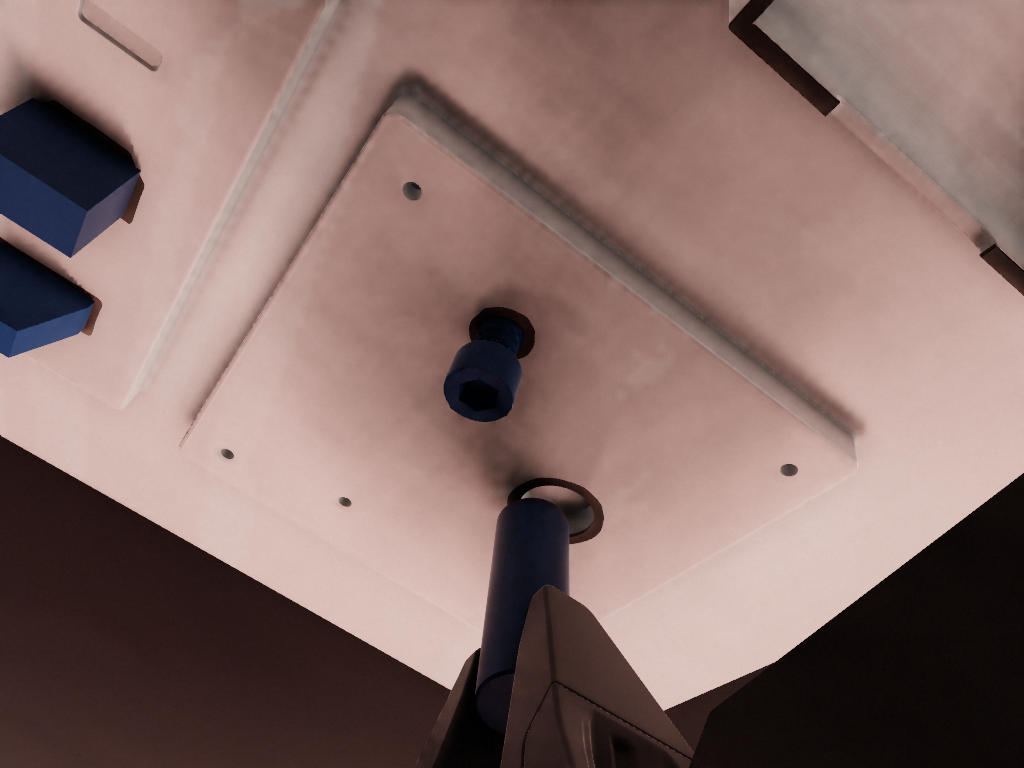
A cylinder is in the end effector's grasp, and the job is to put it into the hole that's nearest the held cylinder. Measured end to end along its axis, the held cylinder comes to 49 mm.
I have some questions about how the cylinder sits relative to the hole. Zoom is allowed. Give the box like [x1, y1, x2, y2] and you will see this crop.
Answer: [420, 460, 660, 700]
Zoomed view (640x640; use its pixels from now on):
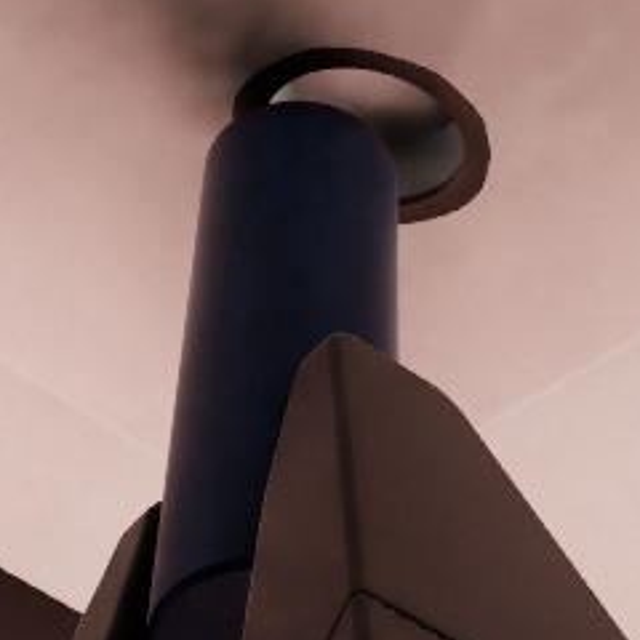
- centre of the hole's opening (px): (363, 139)
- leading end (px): (300, 177)
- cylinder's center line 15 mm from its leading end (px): (293, 296)
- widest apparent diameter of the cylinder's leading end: 193 px
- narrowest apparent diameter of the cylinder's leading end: 156 px
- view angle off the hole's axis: 49°
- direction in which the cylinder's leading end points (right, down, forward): [0.06, -0.45, 0.89]
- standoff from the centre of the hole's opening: 5.4 mm
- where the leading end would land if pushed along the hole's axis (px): (312, 129)
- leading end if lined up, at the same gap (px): (352, 188)
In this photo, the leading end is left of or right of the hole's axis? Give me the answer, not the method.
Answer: left
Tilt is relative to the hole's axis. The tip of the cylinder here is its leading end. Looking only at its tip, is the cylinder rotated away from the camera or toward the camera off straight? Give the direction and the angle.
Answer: Away from the camera, 14°
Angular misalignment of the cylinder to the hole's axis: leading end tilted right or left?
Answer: left
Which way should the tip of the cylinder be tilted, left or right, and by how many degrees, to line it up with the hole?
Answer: Right, 7 degrees
